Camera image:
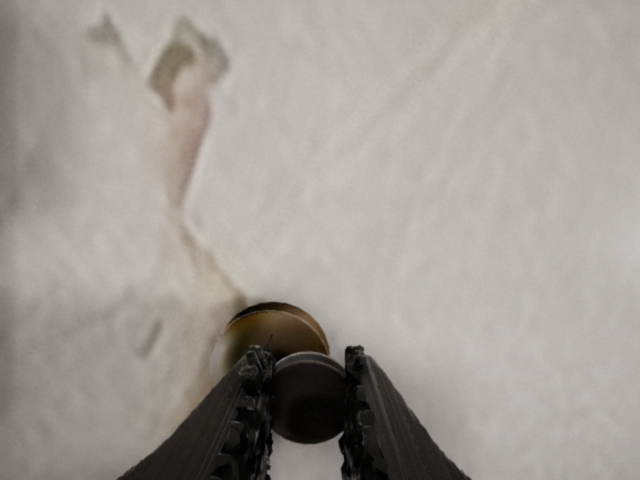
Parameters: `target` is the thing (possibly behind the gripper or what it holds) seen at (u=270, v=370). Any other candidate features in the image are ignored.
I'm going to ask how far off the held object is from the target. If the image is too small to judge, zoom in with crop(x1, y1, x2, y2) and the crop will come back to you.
crop(160, 120, 520, 480)
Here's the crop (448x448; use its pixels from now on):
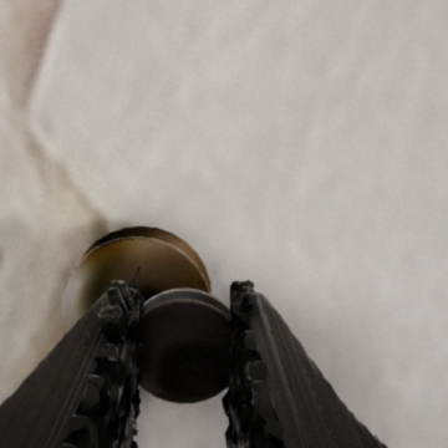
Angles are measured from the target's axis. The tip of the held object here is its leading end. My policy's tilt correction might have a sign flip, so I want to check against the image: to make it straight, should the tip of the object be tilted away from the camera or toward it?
The tip should be tilted away from the camera.
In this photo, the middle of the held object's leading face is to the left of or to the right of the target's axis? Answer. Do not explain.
Right
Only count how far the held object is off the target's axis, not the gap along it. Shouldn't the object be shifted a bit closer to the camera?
Yes
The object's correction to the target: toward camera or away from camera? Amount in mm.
Toward camera, 1.3 mm.
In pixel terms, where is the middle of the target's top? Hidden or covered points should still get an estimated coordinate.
[136, 312]
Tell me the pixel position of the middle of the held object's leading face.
[184, 338]
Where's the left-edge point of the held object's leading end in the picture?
[128, 330]
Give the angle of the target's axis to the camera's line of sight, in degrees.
20°
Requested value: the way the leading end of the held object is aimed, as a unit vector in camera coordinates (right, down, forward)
[0.01, -0.28, 0.96]
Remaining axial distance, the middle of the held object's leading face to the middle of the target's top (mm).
4.5 mm
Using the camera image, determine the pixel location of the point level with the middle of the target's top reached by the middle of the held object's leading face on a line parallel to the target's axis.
[185, 327]
